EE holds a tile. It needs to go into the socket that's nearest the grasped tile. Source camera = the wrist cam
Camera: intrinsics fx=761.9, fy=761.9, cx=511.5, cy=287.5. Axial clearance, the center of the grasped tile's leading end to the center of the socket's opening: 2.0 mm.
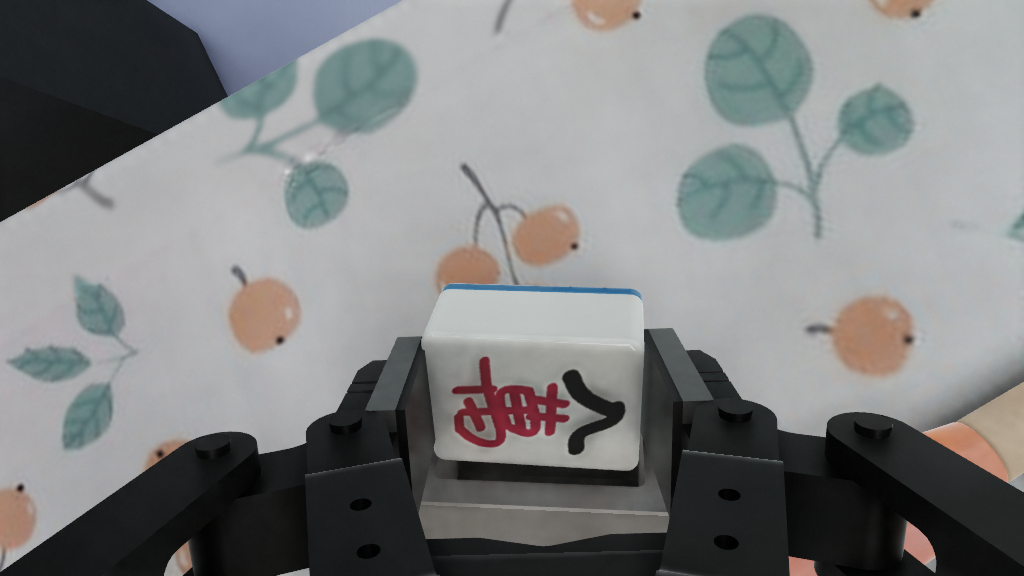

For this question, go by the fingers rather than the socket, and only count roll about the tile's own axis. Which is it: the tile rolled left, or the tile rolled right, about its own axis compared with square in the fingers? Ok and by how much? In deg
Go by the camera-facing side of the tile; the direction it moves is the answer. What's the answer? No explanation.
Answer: Left, 7°
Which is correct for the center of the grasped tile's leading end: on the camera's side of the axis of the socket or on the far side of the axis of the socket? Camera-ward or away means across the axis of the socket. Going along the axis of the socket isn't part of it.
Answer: Far side
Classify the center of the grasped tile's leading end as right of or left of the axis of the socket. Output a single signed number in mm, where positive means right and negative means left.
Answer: 0
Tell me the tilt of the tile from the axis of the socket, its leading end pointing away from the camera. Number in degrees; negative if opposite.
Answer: 1
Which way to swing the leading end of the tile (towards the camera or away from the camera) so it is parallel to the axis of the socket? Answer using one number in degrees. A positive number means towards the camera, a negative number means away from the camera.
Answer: 1
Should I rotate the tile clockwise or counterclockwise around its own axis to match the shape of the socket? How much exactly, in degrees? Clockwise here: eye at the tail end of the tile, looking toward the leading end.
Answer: Counterclockwise, 1°
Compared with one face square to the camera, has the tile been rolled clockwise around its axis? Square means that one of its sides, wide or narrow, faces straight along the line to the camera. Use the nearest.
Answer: Yes
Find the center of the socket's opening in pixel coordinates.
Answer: (541, 446)
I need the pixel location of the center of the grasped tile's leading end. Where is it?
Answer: (539, 434)
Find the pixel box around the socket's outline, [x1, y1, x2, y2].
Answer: [432, 411, 645, 487]
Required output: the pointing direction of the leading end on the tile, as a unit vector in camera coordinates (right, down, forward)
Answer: [0.04, 0.87, 0.49]
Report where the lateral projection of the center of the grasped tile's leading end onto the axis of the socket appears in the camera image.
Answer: (541, 439)
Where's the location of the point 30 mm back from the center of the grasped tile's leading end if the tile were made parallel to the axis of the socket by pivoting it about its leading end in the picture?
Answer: (534, 318)
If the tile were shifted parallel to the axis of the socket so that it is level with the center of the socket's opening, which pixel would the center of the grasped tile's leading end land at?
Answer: (539, 441)
